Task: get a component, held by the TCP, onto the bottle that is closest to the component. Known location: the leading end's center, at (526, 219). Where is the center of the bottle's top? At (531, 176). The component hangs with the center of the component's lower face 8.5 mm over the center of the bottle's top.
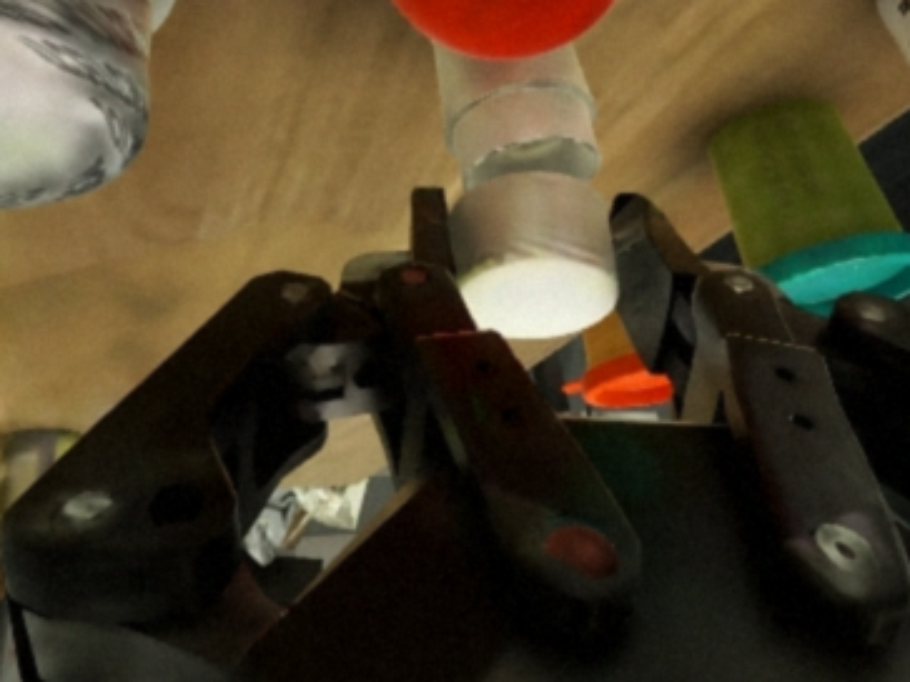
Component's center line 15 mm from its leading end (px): (533, 282)
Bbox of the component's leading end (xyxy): [448, 170, 605, 261]
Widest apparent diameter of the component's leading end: 159 px
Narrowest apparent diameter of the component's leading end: 90 px
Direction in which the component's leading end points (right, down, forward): [0.02, -0.78, 0.62]
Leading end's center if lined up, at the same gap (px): (538, 211)
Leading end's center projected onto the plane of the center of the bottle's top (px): (519, 185)
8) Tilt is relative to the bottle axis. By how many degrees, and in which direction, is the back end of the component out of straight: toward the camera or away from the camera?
9°, toward the camera
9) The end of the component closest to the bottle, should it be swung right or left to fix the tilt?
It should be swung left.
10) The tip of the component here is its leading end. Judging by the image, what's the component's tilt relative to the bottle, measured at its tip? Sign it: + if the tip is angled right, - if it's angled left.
5°
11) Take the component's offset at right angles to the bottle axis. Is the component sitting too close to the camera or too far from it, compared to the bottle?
Too far
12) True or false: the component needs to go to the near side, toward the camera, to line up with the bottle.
True
